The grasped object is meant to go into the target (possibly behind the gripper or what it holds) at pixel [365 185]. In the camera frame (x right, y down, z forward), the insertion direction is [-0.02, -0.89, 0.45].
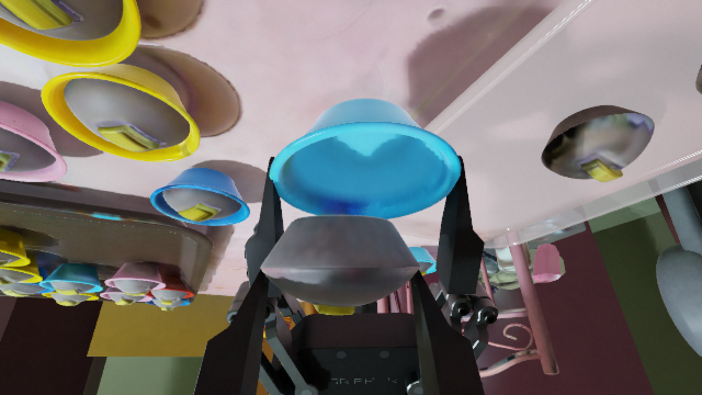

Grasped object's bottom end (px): [342, 221]
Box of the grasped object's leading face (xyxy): [290, 213, 393, 226]
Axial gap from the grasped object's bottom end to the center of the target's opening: 12.6 mm
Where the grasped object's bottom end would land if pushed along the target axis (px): [342, 193]
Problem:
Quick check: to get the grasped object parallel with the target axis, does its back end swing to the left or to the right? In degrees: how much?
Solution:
1° right
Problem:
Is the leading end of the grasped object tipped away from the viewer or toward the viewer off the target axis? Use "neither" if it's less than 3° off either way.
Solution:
Toward
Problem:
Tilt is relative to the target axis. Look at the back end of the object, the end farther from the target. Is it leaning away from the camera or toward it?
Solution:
Away
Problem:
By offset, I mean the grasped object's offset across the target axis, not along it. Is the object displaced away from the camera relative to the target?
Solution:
Yes
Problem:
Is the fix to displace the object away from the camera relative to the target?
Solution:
No
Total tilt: 16°
